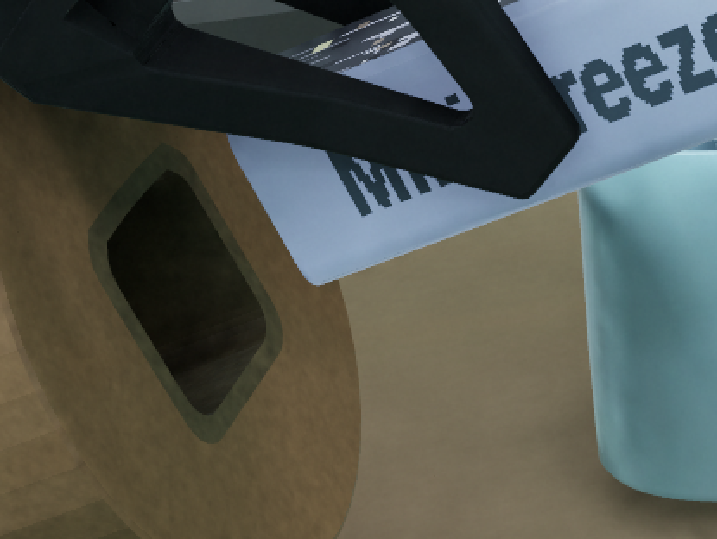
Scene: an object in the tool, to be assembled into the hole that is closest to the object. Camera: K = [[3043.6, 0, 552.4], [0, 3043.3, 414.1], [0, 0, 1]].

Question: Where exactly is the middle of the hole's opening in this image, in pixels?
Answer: (188, 290)
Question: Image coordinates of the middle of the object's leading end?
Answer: (296, 168)
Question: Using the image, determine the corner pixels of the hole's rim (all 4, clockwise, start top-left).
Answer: (173, 157), (273, 327), (204, 428), (96, 250)
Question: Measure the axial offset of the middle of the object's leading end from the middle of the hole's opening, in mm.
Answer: 28 mm
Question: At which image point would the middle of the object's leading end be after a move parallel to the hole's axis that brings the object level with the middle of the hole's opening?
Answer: (152, 226)
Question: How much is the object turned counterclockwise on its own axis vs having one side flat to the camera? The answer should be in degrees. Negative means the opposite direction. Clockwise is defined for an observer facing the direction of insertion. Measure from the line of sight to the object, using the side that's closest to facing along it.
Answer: 17
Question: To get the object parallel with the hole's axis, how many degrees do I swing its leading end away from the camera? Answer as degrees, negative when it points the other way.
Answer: 1
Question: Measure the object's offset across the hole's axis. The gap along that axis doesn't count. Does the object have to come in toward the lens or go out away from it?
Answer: out
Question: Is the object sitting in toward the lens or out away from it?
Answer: in
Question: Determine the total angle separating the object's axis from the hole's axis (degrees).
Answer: 1°
